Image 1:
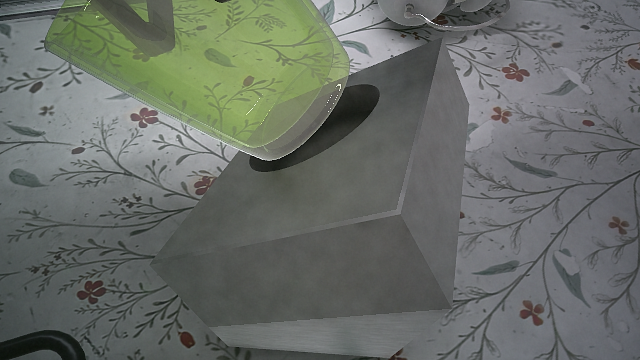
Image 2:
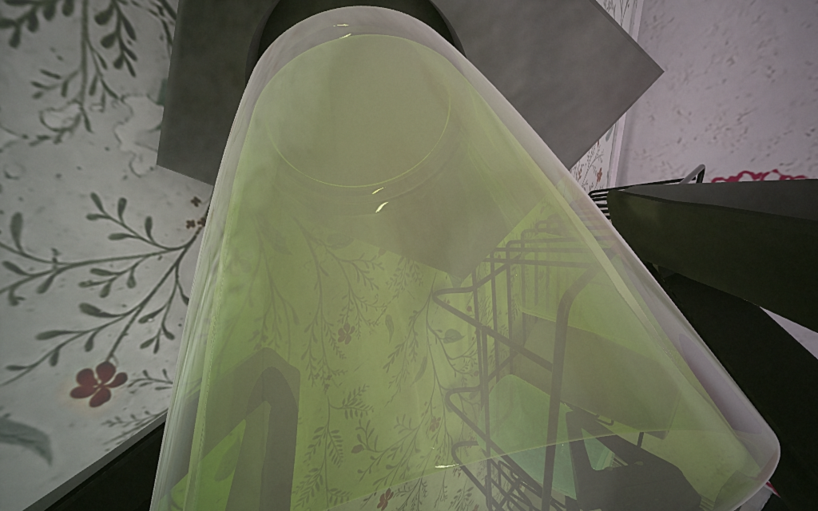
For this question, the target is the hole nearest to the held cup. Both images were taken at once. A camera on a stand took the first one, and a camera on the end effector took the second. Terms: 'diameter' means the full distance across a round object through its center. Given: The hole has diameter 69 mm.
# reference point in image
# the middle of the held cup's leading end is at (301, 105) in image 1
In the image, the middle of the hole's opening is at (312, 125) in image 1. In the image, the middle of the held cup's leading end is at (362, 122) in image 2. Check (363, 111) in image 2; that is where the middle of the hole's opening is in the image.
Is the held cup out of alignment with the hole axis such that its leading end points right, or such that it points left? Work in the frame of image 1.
Right
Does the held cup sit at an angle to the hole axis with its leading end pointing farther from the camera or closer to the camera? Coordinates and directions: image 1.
Farther
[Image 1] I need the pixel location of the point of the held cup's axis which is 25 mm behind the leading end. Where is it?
(259, 70)
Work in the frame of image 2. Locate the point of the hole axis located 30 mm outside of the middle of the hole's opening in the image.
(364, 154)
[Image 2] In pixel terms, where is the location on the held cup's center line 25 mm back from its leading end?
(379, 188)
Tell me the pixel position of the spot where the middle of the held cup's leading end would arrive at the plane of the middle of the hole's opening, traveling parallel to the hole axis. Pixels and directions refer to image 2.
(362, 110)
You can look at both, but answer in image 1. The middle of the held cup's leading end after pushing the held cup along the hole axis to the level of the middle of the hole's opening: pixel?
(313, 124)
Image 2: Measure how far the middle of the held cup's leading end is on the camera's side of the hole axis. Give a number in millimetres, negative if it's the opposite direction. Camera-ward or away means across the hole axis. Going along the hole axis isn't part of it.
0.6
